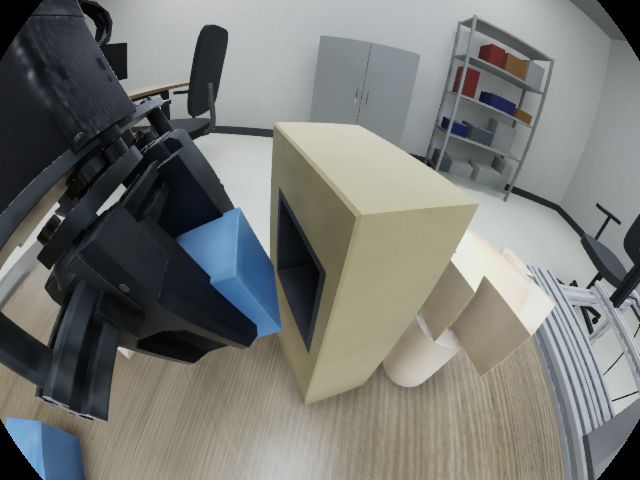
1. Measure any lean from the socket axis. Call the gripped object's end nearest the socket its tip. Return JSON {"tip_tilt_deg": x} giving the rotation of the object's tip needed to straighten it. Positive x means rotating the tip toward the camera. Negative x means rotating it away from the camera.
{"tip_tilt_deg": -23.2}
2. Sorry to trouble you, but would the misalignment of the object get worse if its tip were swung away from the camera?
No
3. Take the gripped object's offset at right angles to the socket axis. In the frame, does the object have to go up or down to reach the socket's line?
It has to go down in the frame.
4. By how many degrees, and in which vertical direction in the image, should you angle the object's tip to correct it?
8.8° down
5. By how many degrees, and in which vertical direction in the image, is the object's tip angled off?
8.8° up
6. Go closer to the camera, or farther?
Closer.
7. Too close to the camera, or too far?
Too far.
